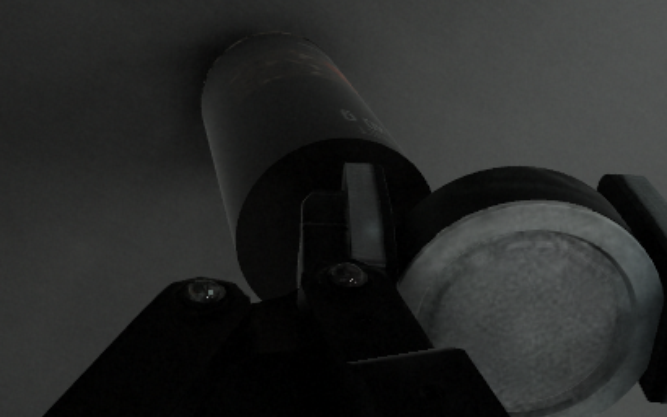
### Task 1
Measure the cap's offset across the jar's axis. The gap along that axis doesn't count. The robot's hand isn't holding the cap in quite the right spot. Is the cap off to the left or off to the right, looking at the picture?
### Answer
It's off to the right.
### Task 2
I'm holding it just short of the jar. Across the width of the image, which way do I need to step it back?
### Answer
To the left.
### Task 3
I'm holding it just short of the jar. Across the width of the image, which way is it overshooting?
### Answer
To the right.
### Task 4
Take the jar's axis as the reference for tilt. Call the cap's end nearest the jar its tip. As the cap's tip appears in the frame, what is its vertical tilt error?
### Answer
Tip tilted up
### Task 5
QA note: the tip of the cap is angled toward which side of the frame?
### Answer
Right
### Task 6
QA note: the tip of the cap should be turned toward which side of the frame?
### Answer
Left
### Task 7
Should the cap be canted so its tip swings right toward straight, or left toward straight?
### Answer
Left
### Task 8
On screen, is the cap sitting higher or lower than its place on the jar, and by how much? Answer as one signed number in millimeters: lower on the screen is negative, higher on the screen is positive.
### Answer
+8.3 mm
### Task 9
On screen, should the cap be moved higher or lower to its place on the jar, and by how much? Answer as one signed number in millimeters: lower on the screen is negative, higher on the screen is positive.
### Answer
-8.3 mm
